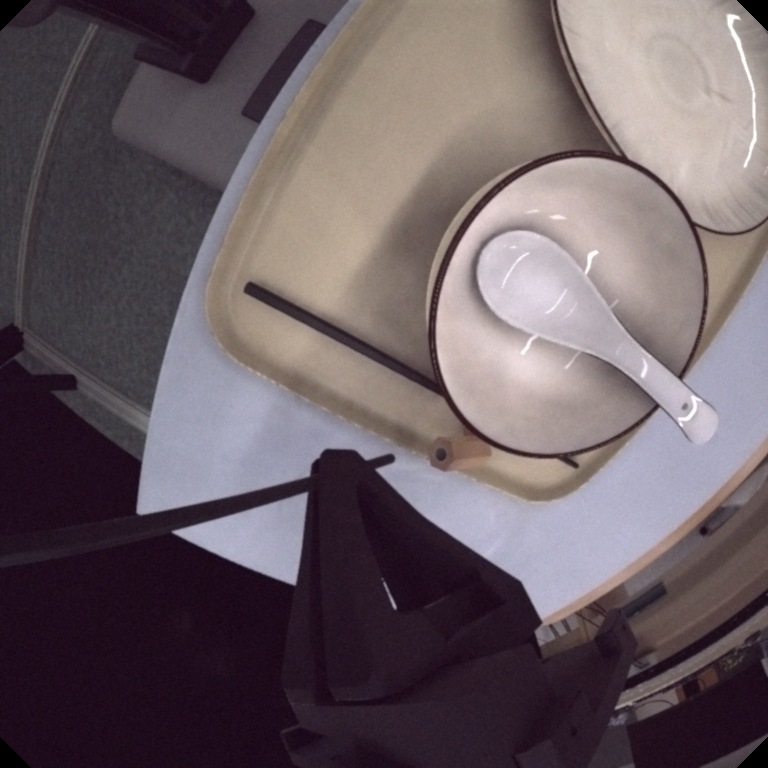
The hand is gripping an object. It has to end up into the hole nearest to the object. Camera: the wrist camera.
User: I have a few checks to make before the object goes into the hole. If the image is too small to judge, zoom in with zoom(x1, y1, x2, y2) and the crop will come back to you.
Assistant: zoom(340, 390, 470, 520)
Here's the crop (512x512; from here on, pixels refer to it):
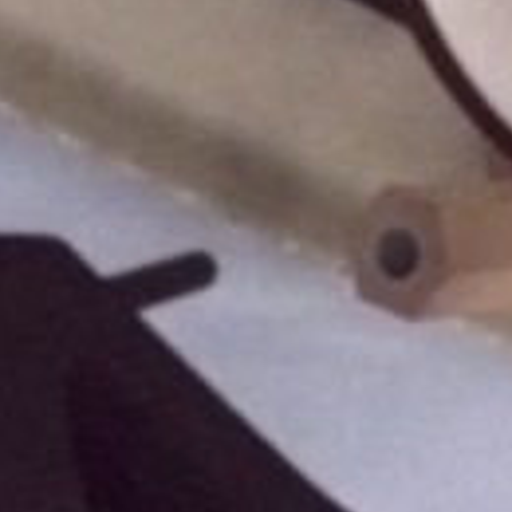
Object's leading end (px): (206, 267)
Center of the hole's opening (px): (397, 253)
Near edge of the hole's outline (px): (419, 251)
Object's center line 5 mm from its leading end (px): (176, 277)
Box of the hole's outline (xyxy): [375, 226, 419, 281]
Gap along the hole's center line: 33.1 mm
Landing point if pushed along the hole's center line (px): (397, 253)
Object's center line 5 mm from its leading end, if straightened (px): (171, 269)
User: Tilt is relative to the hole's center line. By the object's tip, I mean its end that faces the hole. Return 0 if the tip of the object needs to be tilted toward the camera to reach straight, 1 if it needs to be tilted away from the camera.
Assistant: 0
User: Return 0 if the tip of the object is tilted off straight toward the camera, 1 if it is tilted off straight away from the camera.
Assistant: 1
